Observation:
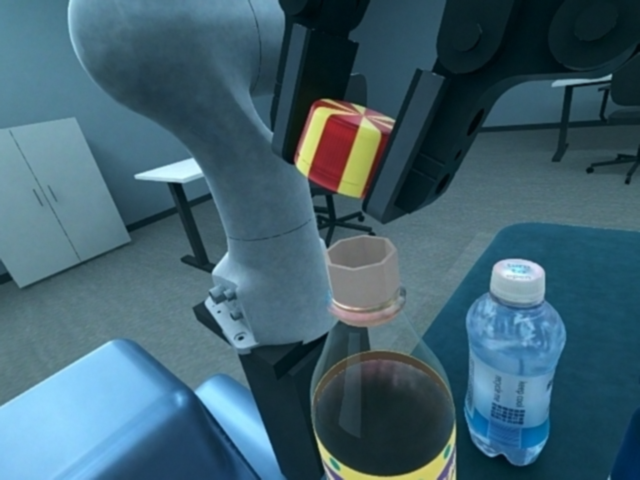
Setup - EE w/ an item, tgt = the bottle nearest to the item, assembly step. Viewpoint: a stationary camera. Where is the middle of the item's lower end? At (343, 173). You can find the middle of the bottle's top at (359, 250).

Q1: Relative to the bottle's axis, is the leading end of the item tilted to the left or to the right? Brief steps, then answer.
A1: Leading end at (343, 173)
10 mm back along its center line: (354, 142)
If it were straight, that would be at (338, 140)
The difference has a component of 14.7 px to the right
At about 3.38 px/mm, that's 14.7 / 3.38 = 4.3 mm
Its top leans asin(4.3 / 10) = 25° that way, so its leading end points to the left
=> left
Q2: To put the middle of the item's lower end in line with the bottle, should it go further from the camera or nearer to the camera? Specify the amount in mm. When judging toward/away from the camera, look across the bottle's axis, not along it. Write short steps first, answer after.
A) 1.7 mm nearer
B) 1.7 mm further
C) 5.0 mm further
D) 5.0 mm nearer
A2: Leading end at (343, 173), bottle at (359, 250)
Gap along the axis ≈ 28.8 mm
Pushed straight on, it lands at (355, 253)
Its miss has a component of 2.3 px nearer to the camera
Scale that way ≈ 1.33 px/mm
Offset = 2.3 / 1.33 = 1.7 mm
=> B
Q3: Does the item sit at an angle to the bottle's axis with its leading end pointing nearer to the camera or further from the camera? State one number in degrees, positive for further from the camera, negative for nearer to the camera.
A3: 9
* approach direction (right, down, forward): [0.17, 0.89, 0.42]
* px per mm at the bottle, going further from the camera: 1.3
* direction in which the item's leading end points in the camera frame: [-0.27, 0.80, 0.54]
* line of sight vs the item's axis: 70°
